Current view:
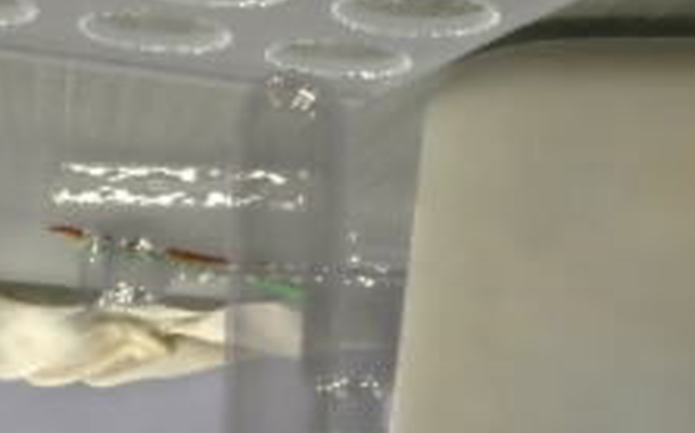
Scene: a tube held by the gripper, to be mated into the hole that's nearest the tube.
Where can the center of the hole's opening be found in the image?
[339, 60]
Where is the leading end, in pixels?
[294, 72]
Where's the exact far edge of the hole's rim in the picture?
[336, 76]
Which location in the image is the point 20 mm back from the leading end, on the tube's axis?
[286, 269]
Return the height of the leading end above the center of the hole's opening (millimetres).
1.0
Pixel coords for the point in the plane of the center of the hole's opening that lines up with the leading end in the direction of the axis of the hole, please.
[294, 62]
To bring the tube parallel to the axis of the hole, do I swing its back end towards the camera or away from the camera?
away
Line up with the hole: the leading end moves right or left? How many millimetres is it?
4.4 mm right
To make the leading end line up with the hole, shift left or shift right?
right
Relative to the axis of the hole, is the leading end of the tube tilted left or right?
left
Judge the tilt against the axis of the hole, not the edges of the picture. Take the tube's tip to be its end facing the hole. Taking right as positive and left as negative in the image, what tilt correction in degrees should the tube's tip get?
2°
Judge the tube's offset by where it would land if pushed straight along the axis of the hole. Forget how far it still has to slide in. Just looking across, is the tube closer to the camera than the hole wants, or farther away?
farther away
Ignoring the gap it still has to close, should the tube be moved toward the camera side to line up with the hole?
Yes
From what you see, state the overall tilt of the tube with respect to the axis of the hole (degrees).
5
